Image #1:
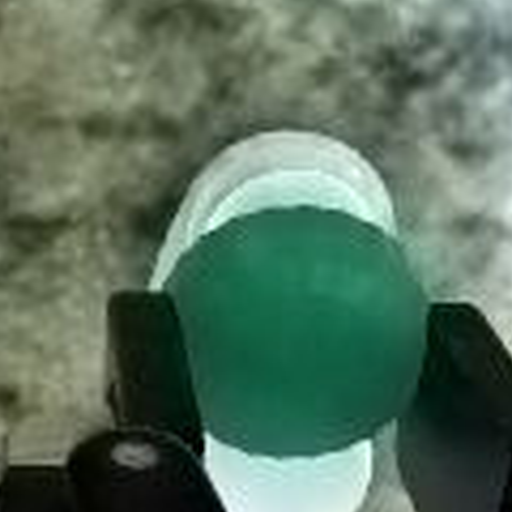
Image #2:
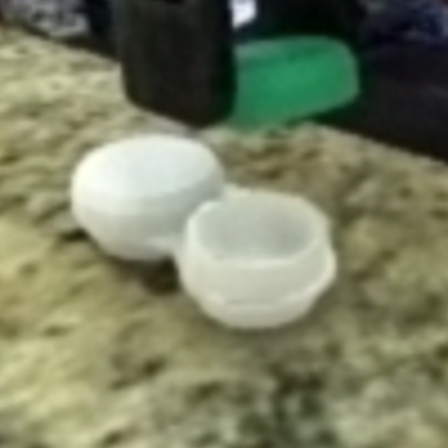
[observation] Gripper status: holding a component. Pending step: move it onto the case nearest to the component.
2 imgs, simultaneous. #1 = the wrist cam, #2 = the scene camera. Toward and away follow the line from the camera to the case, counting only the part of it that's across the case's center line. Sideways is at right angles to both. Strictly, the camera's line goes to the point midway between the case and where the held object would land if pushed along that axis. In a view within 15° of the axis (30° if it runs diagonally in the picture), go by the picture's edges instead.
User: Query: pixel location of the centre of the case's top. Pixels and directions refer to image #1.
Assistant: (291, 256)
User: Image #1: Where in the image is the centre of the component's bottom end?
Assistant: (289, 318)
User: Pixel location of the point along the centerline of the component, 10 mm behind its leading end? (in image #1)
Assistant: (296, 370)
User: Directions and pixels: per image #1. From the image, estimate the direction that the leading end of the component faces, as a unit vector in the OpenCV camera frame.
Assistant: [0.08, -0.60, 0.79]
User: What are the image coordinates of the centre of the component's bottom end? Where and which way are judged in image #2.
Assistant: (273, 103)
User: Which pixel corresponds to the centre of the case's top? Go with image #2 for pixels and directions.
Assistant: (258, 224)
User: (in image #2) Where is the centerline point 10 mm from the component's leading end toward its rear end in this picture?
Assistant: (264, 49)
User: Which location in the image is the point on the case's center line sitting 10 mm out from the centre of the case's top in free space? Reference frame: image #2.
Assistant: (258, 177)
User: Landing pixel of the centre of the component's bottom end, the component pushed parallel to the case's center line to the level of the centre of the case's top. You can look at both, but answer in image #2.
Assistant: (271, 219)
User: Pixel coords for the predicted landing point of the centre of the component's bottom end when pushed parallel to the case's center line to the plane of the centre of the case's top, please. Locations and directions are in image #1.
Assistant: (269, 250)
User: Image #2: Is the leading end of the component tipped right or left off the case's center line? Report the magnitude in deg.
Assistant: Right, 10°
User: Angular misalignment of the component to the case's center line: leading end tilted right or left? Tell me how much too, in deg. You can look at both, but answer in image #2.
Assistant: Right, 10°
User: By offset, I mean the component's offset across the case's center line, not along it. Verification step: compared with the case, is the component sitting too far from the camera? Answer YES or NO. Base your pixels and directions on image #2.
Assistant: YES
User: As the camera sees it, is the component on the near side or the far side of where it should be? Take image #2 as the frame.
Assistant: the far side
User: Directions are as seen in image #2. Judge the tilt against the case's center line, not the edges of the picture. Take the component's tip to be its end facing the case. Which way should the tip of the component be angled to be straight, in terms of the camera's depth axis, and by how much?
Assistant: Away from the camera, 10°
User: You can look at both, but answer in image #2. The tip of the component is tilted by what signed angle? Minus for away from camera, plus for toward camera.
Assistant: +10°
